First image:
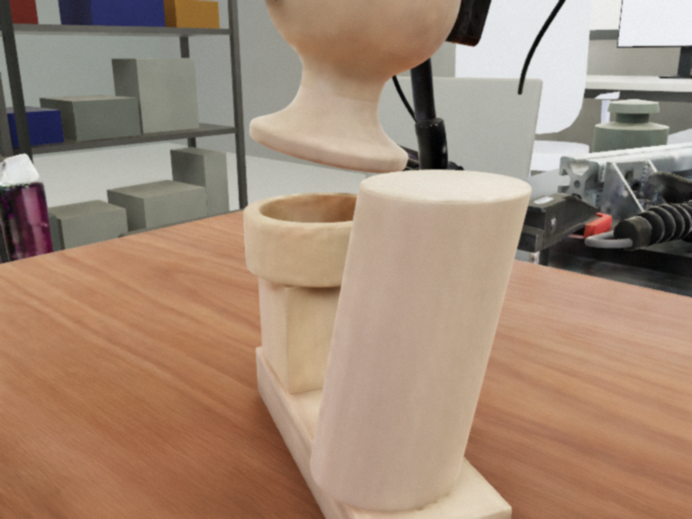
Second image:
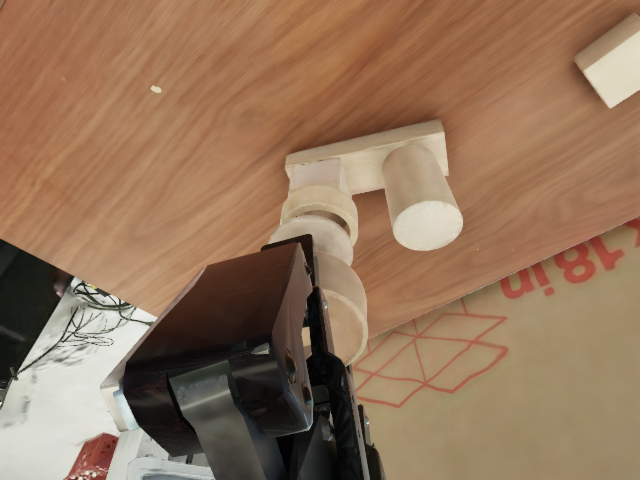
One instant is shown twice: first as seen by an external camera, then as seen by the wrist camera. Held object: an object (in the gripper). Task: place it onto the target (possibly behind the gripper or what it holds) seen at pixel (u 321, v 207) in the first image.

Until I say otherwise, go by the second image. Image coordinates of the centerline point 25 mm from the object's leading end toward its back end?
(309, 282)
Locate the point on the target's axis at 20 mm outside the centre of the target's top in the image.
(317, 263)
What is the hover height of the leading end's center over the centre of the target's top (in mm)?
14
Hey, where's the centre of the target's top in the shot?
(318, 234)
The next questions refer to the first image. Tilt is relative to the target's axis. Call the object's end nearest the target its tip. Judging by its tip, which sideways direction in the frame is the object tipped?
Left
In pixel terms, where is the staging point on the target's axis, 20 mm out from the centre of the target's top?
(320, 129)
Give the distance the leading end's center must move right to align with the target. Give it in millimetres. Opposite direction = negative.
-2
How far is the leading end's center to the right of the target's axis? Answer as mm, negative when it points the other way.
2
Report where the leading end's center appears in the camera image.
(327, 152)
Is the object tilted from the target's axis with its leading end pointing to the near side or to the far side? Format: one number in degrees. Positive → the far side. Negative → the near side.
1
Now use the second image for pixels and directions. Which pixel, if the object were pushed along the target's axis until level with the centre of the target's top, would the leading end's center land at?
(311, 231)
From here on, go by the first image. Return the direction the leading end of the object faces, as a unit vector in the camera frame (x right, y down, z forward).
[-0.22, 0.93, 0.30]
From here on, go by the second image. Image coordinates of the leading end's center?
(310, 251)
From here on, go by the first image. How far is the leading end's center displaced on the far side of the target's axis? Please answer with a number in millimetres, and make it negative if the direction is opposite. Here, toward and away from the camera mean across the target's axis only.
4
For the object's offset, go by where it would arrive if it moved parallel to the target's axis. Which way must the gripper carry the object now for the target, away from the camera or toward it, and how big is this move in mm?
Toward the camera, 4 mm.
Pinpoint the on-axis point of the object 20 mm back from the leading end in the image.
(343, 74)
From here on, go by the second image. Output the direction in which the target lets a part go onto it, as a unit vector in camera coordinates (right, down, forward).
[0.03, -0.71, 0.70]
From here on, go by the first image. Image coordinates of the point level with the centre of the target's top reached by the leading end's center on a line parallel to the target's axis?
(328, 204)
